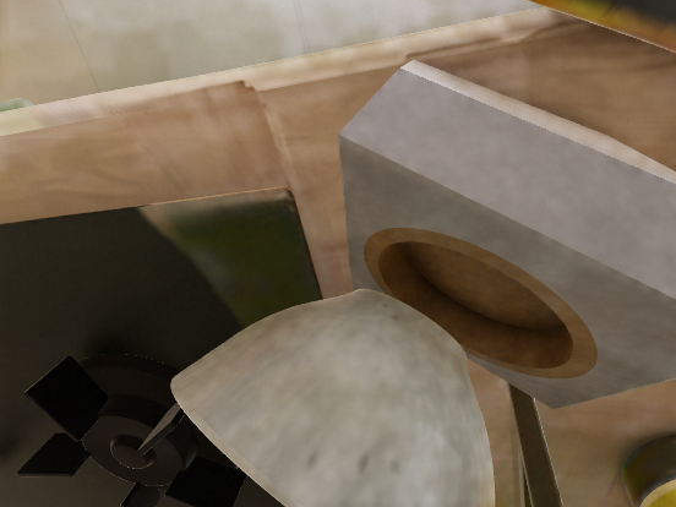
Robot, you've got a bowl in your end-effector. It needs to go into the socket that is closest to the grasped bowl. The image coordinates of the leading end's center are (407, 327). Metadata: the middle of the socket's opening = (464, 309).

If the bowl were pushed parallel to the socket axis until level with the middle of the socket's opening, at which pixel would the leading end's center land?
(434, 280)
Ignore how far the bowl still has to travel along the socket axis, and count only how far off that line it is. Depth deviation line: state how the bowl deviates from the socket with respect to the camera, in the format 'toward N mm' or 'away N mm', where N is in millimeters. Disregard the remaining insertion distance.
toward 11.2 mm
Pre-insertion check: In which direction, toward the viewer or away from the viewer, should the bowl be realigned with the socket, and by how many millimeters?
Away from the viewer, 11.2 mm
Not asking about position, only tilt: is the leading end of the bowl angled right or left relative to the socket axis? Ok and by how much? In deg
0°
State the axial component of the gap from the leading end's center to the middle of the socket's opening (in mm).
22.9 mm
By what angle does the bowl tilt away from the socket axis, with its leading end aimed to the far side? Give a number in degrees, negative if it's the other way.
-2
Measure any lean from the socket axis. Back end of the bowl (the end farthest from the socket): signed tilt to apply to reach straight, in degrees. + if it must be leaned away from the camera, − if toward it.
-2°
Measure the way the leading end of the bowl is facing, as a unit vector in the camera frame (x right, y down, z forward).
[0.51, -0.73, 0.46]
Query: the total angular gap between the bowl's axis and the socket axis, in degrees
2°
